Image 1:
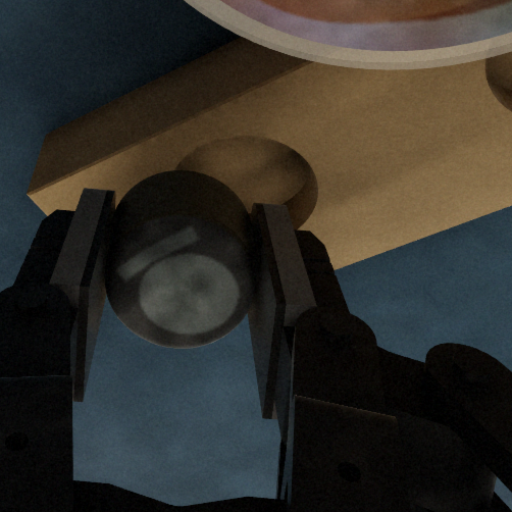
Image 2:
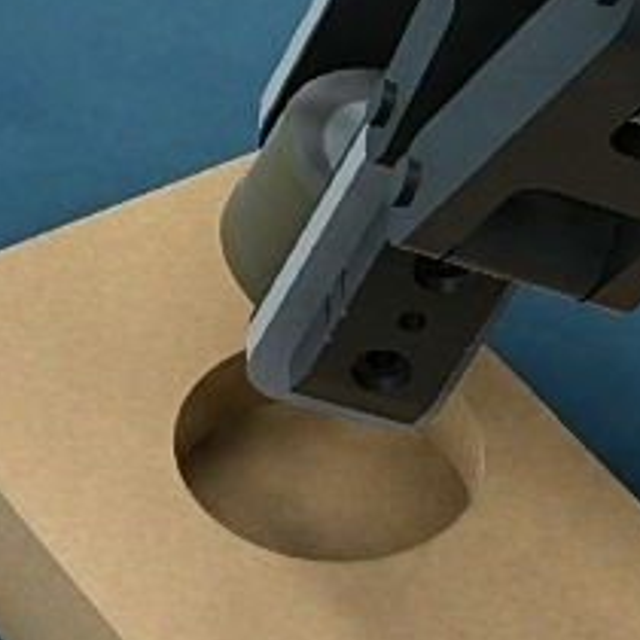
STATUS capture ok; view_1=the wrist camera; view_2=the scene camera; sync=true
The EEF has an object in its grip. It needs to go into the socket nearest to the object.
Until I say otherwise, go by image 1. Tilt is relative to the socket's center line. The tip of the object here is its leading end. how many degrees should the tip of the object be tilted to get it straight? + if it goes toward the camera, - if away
+16.9°
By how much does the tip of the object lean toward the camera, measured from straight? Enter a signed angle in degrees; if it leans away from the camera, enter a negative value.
-16.9°
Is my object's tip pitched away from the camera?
Yes.
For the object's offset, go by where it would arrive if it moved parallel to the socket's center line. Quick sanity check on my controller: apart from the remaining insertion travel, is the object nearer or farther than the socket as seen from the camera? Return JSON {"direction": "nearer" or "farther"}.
{"direction": "nearer"}
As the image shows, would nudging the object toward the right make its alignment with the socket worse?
No
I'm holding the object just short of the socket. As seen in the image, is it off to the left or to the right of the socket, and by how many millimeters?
To the left, 14 mm
